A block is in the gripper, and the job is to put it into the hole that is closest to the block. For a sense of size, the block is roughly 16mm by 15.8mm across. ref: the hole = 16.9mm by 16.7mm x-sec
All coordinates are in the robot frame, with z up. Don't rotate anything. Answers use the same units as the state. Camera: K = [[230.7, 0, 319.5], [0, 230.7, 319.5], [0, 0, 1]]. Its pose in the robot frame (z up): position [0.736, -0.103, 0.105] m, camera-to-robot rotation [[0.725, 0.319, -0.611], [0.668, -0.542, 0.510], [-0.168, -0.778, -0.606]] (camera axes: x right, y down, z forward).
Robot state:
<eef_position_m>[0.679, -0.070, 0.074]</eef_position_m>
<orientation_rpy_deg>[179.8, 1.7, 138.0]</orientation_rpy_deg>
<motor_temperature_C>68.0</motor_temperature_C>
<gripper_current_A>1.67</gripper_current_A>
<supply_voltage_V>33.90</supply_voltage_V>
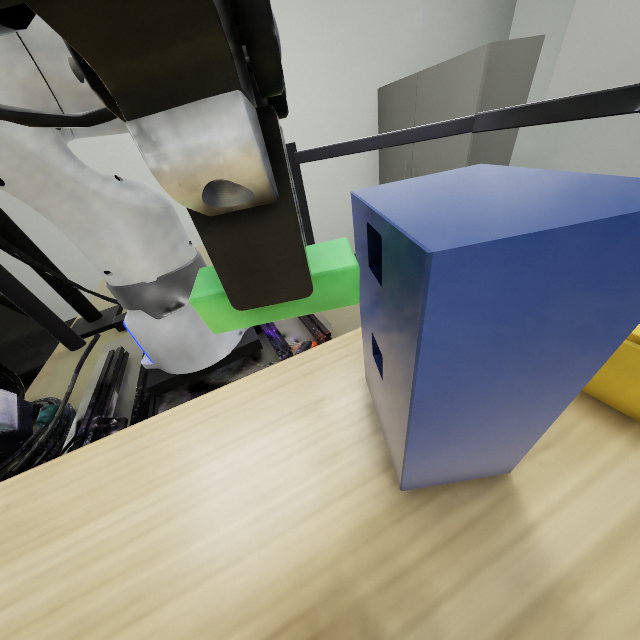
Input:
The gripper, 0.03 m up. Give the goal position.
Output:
[0.679, -0.070, 0.104]
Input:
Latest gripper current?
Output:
1.67 A
